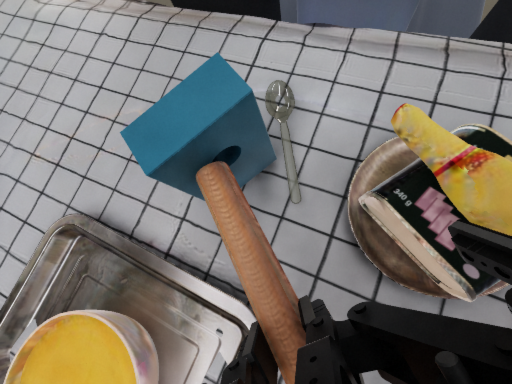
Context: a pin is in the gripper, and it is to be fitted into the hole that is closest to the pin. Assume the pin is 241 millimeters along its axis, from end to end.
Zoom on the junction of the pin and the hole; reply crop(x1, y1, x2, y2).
crop(120, 110, 320, 310)
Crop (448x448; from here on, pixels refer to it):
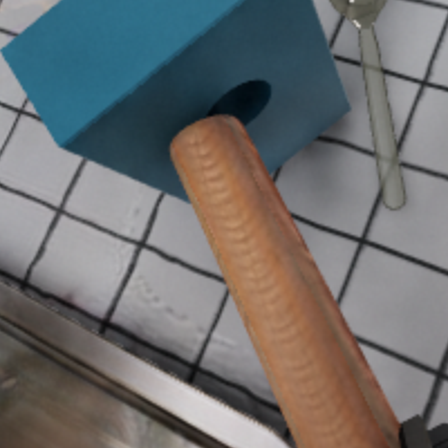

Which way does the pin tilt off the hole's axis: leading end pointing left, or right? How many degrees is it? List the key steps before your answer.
Leading end at [204, 136]
50 mm back along its center line: [269, 272]
If it were straight, that would be at [293, 257]
The difference has a component of 28.4 px left
At about 3.38 px/mm, that's 28.4 / 3.38 = 8.4 mm
Its rear end leans asin(8.4 / 50) = 10° that way, so its leading end points right
=> right, 10 degrees
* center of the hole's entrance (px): [238, 109]
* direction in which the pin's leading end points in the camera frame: [-0.44, -0.84, 0.32]
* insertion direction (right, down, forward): [-0.59, -0.75, 0.30]
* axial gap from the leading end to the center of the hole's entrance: 1.7 mm
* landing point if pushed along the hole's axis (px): [202, 132]
